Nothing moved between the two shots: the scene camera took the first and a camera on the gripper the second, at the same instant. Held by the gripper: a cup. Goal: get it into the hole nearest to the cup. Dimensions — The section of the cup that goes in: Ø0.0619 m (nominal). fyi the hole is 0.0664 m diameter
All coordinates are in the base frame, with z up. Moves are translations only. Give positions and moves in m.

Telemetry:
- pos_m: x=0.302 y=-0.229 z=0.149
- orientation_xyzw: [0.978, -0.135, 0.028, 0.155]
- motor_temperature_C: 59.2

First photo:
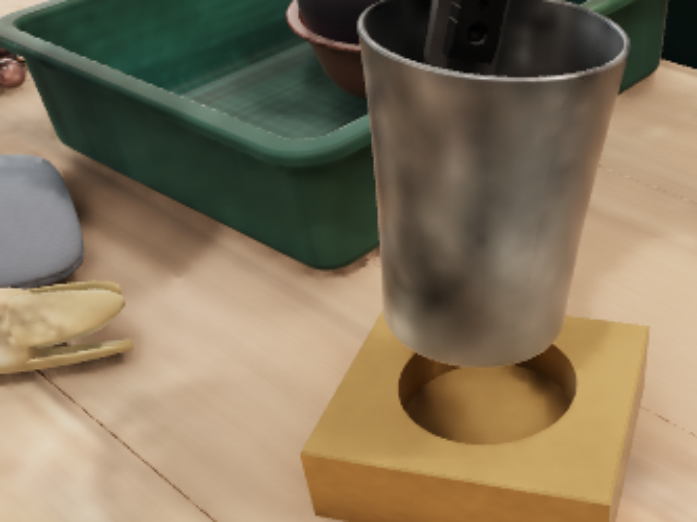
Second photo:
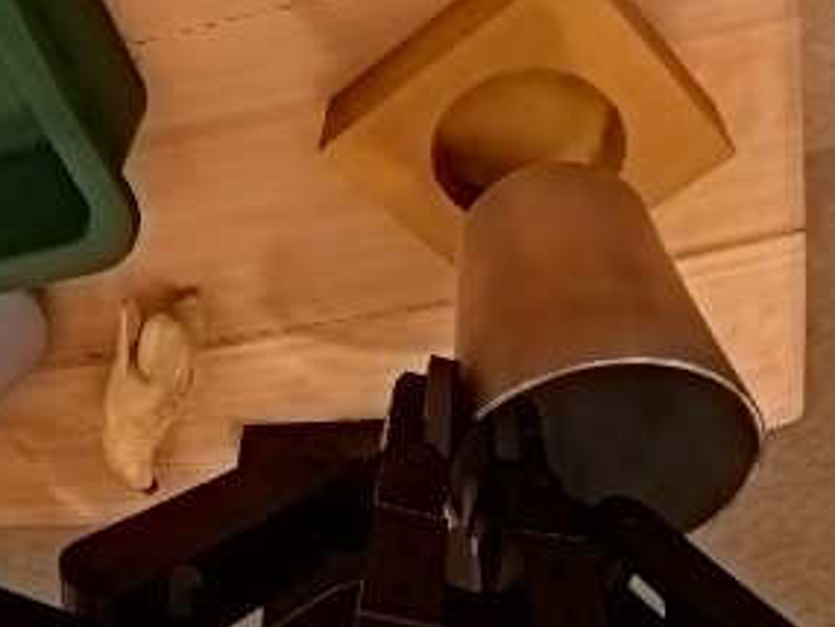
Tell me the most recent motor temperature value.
59.2 C
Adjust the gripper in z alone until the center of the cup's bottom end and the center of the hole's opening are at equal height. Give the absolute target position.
x=0.302 y=-0.229 z=0.112
